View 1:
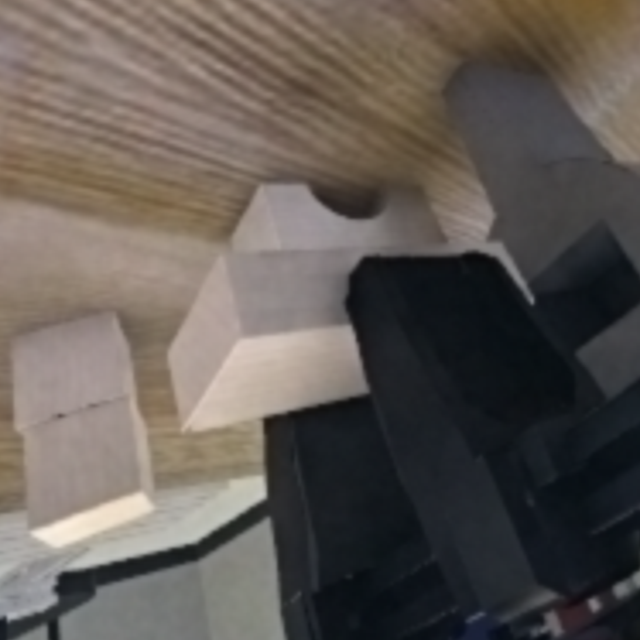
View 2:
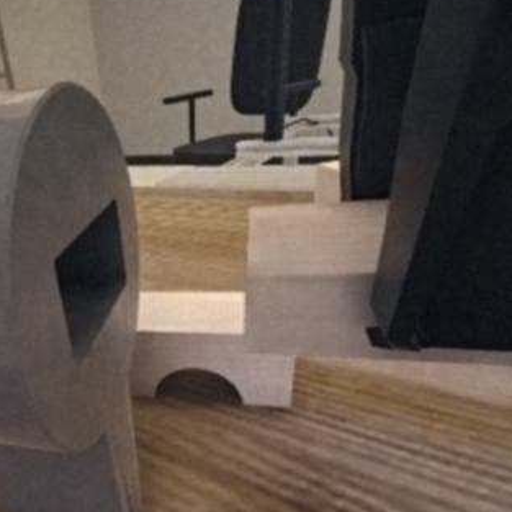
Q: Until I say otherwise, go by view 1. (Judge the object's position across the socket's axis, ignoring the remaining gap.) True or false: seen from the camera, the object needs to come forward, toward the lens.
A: True
